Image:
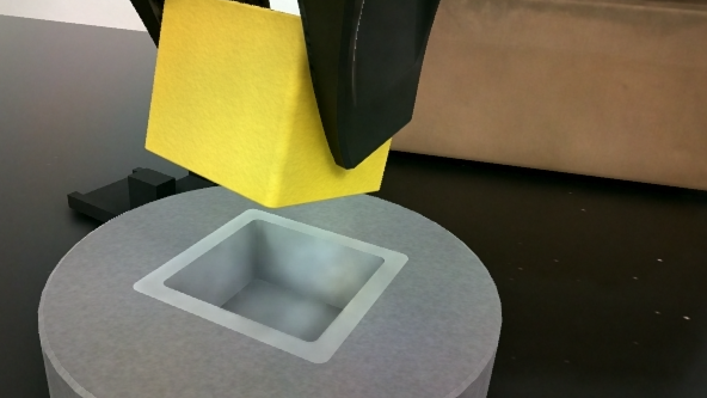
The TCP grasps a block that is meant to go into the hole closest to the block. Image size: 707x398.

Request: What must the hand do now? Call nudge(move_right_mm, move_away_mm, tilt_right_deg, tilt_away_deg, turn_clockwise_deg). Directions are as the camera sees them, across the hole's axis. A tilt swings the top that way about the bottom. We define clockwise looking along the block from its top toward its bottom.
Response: nudge(3.5, 3.0, -9, -8, -12)
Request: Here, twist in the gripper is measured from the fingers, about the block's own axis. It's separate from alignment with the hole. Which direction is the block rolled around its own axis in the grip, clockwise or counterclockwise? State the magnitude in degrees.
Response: 1.2° clockwise
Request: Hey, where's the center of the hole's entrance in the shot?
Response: [279, 270]
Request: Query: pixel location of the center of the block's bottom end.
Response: [265, 170]
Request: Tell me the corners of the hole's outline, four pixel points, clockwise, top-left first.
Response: [159, 284], [255, 218], [387, 258], [313, 344]
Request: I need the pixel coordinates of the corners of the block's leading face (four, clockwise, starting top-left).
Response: [141, 147], [262, 142], [382, 190], [270, 210]
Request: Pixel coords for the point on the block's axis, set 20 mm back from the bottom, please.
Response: [284, 72]
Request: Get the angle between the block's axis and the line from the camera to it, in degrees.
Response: 75.1
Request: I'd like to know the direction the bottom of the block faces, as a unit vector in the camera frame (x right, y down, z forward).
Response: [-0.21, 0.94, 0.25]
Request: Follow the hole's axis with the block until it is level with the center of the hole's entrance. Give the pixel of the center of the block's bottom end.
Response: [264, 278]
